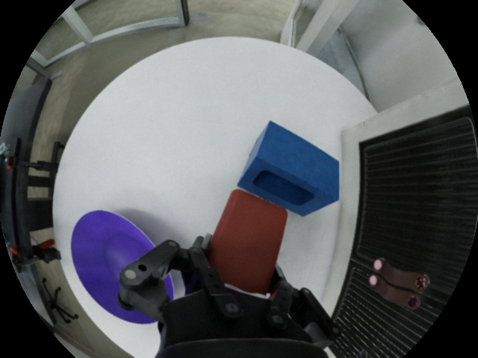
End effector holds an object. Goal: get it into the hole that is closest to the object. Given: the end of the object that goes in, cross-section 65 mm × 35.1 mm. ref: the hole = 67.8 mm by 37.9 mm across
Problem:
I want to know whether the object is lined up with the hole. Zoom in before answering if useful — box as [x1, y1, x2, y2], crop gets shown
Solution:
[140, 130, 300, 290]
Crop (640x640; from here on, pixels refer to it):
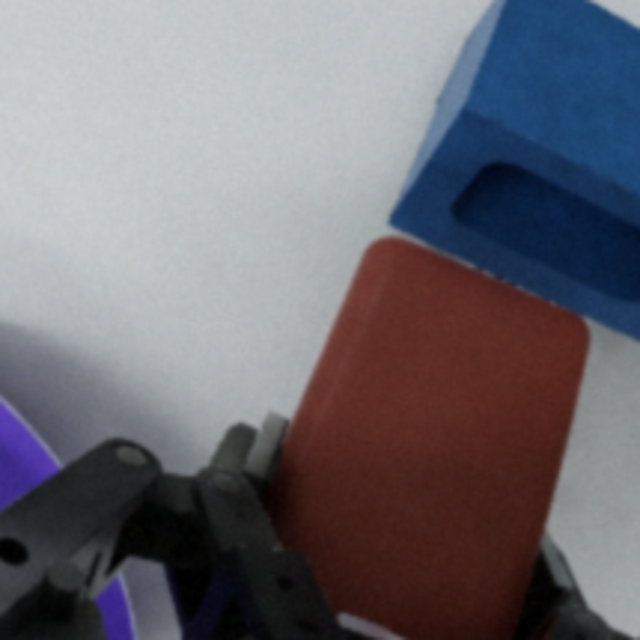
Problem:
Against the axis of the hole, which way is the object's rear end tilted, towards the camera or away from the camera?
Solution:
towards
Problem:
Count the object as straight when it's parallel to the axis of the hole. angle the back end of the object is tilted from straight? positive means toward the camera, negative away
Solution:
+2°
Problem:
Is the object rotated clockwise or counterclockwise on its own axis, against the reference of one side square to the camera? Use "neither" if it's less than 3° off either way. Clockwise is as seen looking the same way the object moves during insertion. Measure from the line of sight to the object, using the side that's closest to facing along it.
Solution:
clockwise
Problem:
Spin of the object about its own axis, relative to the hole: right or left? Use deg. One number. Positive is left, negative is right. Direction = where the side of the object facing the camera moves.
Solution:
2
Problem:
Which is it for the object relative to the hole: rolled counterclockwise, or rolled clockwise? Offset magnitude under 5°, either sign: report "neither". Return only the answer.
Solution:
neither
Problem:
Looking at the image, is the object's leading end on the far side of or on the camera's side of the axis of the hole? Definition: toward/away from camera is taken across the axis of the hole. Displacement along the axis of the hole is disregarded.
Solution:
far side
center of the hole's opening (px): [573, 240]
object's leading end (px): [473, 291]
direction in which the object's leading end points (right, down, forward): [0.32, -0.78, 0.54]
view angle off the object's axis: 63°
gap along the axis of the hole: 0.020 m
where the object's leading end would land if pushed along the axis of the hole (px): [493, 231]
